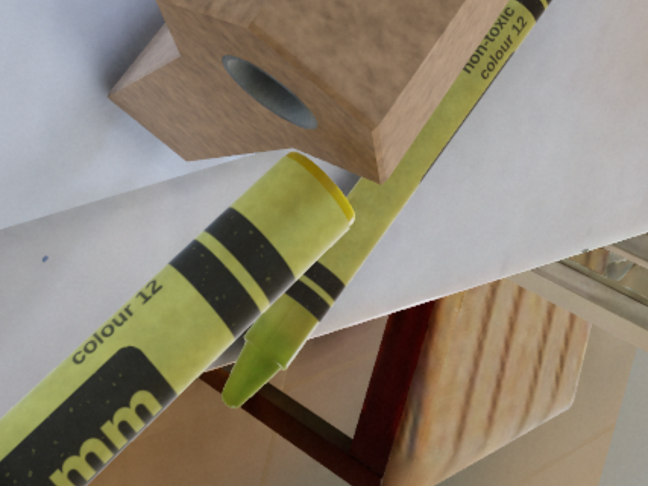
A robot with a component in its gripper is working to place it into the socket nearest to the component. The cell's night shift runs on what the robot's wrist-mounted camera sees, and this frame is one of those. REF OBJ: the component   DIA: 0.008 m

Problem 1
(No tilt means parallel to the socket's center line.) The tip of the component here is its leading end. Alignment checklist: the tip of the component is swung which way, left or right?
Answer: right
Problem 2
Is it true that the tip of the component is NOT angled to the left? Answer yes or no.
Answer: yes
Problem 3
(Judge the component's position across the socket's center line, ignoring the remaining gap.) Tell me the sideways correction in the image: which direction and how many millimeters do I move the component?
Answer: Left, 8 mm
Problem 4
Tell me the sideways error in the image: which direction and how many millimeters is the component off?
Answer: Right, 8 mm
